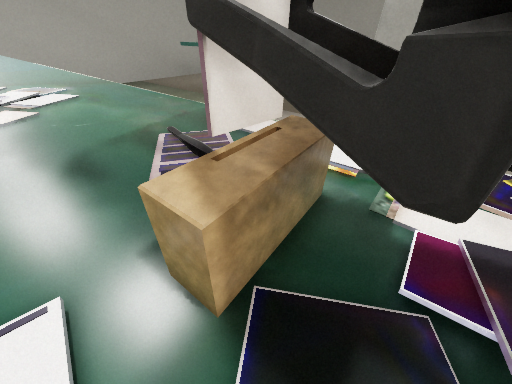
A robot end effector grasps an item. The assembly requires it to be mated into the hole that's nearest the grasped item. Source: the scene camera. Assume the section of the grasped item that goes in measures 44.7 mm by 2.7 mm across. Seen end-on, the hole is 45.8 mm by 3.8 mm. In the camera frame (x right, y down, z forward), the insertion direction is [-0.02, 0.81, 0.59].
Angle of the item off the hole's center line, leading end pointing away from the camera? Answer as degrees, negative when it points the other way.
-3
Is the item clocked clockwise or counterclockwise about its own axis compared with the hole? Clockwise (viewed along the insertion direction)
clockwise
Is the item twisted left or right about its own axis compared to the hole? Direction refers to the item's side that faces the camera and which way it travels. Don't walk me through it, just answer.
left
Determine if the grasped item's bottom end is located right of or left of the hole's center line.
left
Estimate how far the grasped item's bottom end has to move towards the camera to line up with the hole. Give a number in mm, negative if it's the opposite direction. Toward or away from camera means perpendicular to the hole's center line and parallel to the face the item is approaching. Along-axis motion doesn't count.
6.6
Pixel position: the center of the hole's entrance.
[251, 141]
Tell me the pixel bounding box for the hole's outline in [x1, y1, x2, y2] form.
[210, 126, 282, 161]
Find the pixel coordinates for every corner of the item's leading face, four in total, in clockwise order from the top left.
[207, 135], [277, 116], [281, 117], [212, 136]
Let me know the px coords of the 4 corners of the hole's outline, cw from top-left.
[210, 158], [276, 126], [282, 128], [217, 161]
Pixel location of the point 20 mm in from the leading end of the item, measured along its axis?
[250, 74]
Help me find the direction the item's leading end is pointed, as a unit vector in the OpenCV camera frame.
[-0.02, 0.84, 0.54]
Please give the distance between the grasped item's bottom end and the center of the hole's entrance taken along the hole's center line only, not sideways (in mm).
4.8
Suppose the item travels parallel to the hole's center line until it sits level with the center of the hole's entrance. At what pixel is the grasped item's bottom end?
[250, 135]
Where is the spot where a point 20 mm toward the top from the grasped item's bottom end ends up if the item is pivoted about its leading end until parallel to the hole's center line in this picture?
[250, 74]
